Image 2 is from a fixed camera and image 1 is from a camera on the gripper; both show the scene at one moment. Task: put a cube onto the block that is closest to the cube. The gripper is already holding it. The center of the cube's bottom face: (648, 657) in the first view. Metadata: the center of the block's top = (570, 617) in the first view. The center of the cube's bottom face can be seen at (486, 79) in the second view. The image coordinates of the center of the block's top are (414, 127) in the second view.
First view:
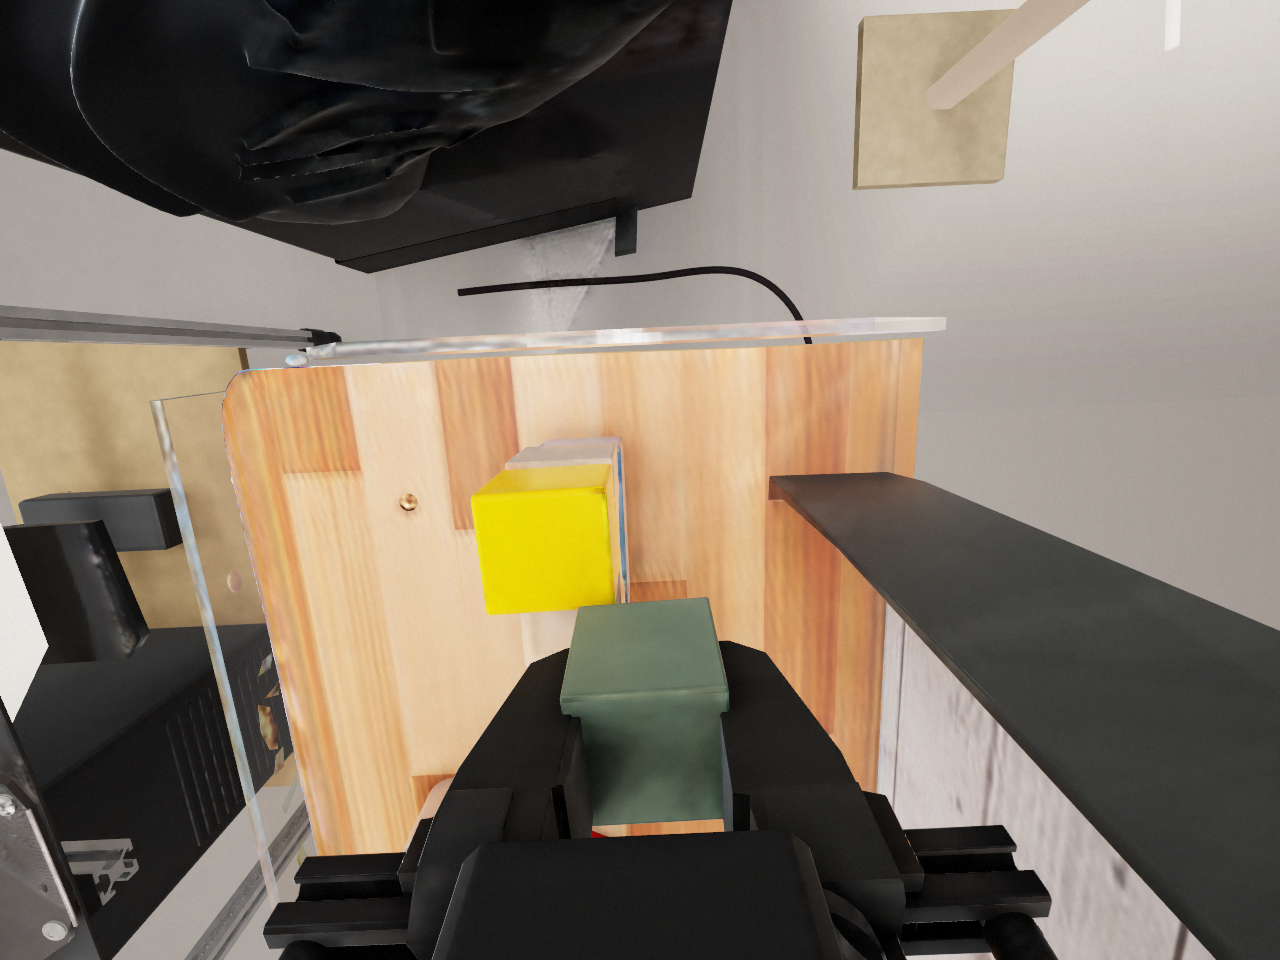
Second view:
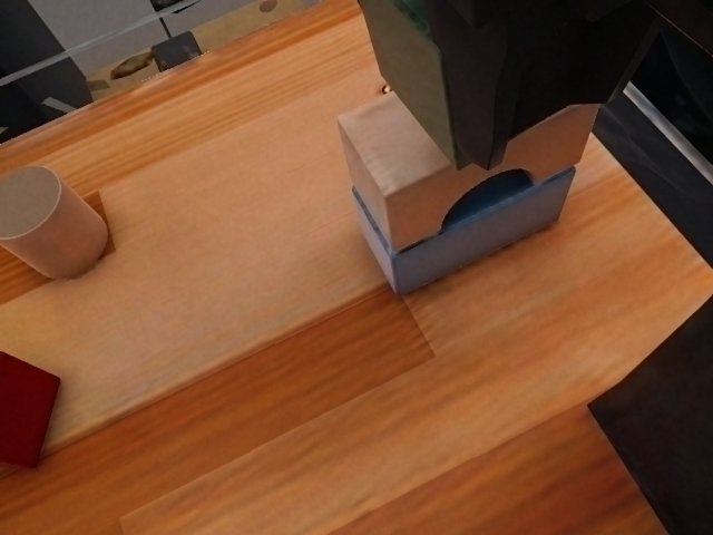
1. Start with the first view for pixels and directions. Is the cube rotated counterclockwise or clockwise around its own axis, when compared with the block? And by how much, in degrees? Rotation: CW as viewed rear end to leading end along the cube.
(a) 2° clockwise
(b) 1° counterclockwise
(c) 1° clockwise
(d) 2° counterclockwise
d
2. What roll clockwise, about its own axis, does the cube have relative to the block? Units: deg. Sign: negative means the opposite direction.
-2
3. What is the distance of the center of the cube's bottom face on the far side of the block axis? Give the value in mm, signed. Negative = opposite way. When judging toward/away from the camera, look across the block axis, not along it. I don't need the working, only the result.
-8.5
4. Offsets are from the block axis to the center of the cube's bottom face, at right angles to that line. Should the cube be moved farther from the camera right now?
Yes
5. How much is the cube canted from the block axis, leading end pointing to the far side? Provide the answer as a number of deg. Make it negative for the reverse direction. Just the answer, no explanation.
-7
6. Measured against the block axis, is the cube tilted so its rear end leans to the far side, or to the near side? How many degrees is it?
far side, 7°
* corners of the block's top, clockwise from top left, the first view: (513, 567), (619, 562), (625, 664), (524, 669)
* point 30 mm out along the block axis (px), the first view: (555, 678)
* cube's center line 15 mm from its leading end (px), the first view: (649, 706)
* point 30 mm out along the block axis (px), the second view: (407, 30)
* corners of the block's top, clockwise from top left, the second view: (334, 115), (441, 65), (501, 141), (384, 197)
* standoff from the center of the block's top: 31.9 mm
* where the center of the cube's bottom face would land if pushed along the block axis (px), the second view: (477, 180)
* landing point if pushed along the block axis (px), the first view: (645, 596)
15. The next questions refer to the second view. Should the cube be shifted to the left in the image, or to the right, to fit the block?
It should be shifted to the left.
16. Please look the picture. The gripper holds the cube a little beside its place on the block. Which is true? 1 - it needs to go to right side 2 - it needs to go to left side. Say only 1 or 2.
2
